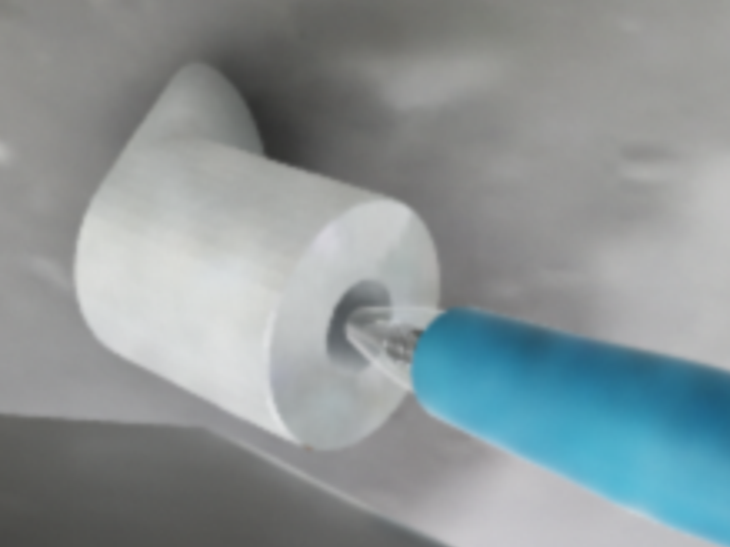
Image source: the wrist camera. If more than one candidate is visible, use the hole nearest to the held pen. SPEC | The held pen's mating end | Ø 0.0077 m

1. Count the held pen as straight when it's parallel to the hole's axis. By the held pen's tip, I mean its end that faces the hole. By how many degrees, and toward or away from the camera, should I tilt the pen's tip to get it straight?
17 degrees, toward the camera.

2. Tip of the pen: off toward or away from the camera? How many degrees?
Away, 17°

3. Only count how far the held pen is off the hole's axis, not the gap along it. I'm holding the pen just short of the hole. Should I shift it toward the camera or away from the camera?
I should shift it away from the camera.

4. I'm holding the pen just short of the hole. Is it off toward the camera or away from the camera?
It's off toward the camera.

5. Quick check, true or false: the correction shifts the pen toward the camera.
False
